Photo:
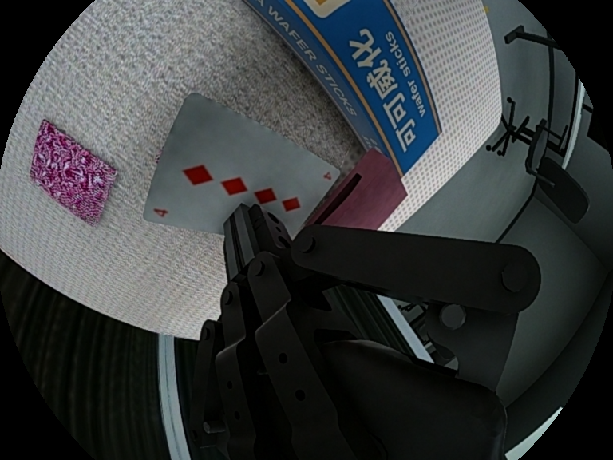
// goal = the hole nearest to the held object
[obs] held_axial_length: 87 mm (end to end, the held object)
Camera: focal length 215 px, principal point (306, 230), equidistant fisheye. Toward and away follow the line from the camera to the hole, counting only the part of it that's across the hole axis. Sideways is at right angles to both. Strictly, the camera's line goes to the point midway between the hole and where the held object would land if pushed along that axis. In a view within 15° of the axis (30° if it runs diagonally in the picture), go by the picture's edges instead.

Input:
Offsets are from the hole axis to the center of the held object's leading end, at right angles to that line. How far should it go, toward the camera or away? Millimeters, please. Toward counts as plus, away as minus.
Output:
+7.7 mm
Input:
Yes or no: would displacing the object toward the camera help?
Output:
Yes
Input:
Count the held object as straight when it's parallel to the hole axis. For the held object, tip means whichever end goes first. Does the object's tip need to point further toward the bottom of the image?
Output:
Yes
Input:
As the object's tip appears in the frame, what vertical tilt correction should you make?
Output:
Tip tilted down
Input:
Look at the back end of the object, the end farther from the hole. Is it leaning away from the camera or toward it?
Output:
Away
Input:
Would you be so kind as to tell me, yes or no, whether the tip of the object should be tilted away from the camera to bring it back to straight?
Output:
Yes
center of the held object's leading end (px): (312, 210)
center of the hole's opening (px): (325, 215)
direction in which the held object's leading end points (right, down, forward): [0.66, 0.15, 0.73]
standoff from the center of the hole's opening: 3.4 mm
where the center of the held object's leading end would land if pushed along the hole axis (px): (315, 211)
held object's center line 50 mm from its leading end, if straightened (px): (247, 181)
